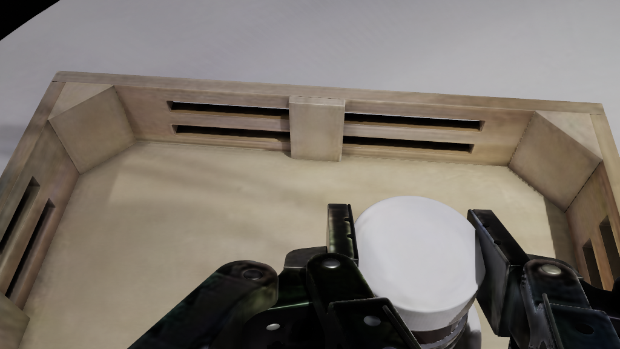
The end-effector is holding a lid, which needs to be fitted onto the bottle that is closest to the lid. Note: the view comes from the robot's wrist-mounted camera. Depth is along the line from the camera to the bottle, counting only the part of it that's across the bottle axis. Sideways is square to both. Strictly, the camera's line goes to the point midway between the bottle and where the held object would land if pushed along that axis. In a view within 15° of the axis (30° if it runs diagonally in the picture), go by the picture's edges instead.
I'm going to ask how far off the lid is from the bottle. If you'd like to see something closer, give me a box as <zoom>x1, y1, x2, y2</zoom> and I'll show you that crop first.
<zoom>240, 99, 490, 349</zoom>
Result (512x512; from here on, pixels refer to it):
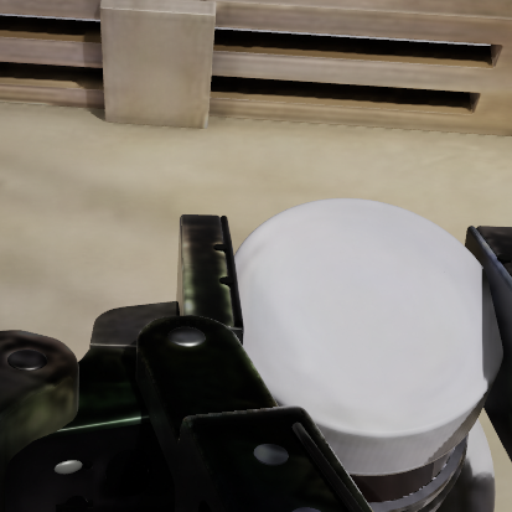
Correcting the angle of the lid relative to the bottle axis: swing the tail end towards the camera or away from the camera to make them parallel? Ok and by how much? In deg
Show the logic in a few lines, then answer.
Leading end at (350, 348)
10 mm back along its center line: (361, 311)
If it were straight, that would be at (361, 316)
The difference has a component of 5.3 px away from the camera
At about 6.18 px/mm, that's 5.3 / 6.18 = 0.9 mm
Its tail end leans asin(0.9 / 10) = 5° that way, so its leading end points towards the camera
Answer: towards, 5°
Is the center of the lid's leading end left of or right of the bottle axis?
left
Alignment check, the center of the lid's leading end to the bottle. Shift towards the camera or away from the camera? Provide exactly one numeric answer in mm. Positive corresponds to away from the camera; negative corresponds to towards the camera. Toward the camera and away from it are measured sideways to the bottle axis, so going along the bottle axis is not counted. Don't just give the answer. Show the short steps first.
Leading end at (350, 348), bottle at (356, 401)
Gap along the axis ≈ 12.1 mm
Pushed straight on, it lands at (338, 383)
Its miss has a component of 10.6 px away from the camera
Scale that way ≈ 5.82 px/mm
Offset = 10.6 / 5.82 = 1.8 mm
Answer: -1.8
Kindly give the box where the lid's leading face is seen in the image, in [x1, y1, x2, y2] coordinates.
[215, 239, 488, 476]
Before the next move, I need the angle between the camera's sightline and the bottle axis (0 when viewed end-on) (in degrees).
26°
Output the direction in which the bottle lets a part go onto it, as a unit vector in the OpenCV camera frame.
[0.00, 0.59, 0.81]
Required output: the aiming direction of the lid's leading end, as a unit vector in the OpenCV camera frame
[-0.02, 0.66, 0.75]
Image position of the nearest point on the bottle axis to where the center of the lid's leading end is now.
(369, 367)
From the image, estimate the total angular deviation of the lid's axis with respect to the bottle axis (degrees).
5°
